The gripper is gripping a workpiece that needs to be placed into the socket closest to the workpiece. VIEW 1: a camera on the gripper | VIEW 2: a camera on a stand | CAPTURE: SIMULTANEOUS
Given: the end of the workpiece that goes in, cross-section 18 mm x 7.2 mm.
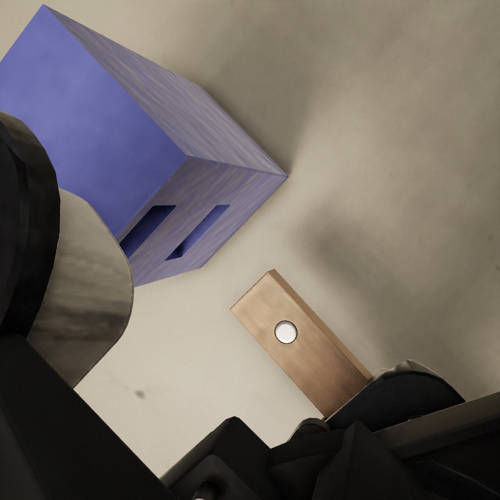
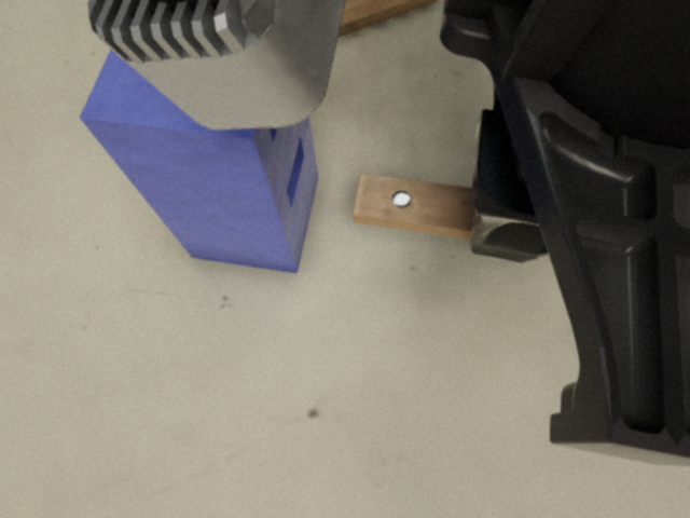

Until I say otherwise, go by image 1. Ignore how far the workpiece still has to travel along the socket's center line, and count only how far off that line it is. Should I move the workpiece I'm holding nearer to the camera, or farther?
I should move it nearer.

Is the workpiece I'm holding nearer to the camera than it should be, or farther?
It's farther than it should be.

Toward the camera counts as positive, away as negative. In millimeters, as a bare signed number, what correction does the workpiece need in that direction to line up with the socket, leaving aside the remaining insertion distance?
8.5
